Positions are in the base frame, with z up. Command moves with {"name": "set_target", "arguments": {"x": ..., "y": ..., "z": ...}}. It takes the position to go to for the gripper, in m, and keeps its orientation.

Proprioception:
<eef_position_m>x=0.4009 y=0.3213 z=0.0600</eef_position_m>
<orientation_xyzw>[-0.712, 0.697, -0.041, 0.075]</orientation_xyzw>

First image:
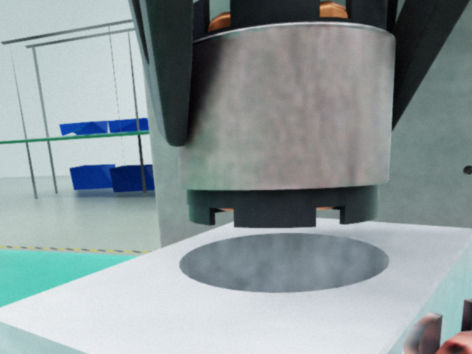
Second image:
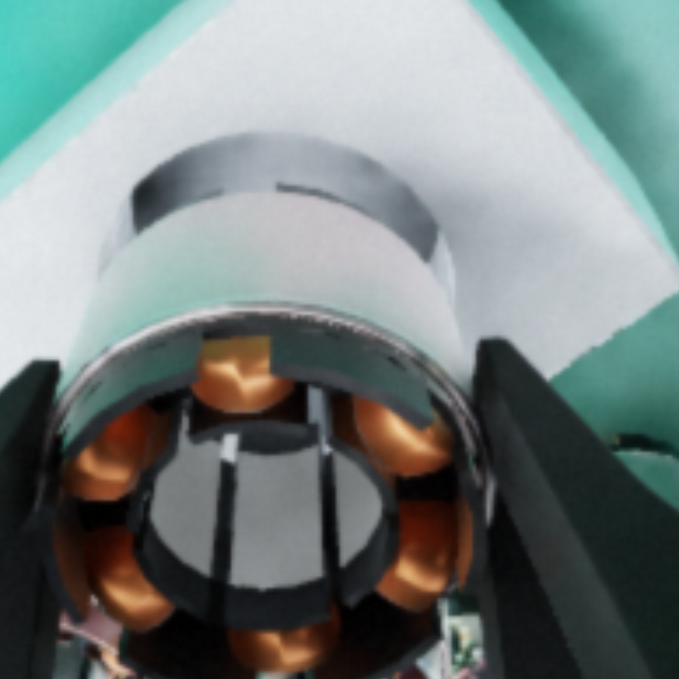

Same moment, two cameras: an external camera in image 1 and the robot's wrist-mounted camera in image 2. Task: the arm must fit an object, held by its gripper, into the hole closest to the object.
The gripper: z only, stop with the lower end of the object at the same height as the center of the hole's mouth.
{"name": "set_target", "arguments": {"x": 0.4009, "y": 0.3213, "z": 0.0505}}
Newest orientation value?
[-0.712, 0.697, -0.041, 0.075]
